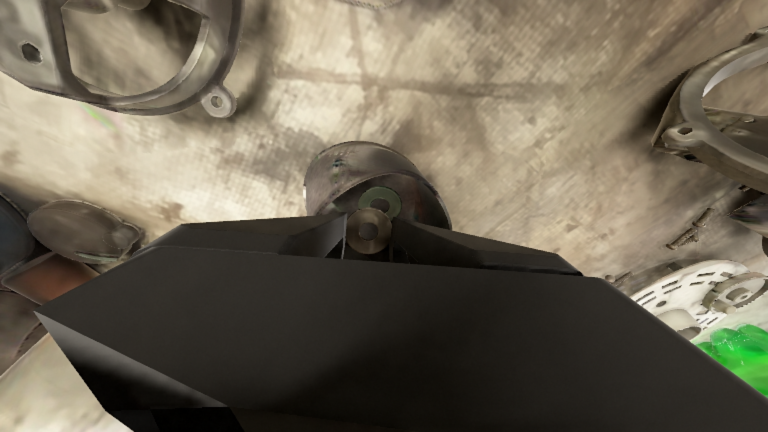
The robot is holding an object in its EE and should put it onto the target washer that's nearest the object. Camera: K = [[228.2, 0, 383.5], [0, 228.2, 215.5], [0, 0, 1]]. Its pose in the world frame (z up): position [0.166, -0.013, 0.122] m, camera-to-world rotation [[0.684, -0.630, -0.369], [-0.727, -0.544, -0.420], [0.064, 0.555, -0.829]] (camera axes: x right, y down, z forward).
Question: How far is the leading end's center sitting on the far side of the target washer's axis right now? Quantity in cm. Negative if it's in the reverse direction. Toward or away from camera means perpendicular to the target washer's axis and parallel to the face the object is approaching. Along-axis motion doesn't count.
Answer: -0.3
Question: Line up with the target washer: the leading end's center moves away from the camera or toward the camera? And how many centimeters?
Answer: away, 0.3 cm
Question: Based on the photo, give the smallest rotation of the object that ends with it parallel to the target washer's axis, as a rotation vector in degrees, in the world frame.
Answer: [13, -15, 0]
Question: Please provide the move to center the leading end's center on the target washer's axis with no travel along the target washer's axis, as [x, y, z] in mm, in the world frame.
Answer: [2.9, -6.9, 0.0]
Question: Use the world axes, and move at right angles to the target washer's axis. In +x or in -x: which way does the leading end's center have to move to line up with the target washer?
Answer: +x
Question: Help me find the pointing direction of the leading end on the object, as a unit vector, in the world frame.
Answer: [-0.26, -0.22, -0.94]
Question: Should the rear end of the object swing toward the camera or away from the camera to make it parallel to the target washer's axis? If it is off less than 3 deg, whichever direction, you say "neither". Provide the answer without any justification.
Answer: away
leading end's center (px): (368, 230)
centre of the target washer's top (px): (380, 206)
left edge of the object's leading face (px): (344, 232)
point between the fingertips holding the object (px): (369, 227)
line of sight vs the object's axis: 18 deg
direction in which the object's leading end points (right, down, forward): [-0.08, -0.24, 0.97]
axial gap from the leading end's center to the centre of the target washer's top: 2.7 cm
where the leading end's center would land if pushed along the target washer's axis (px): (368, 203)
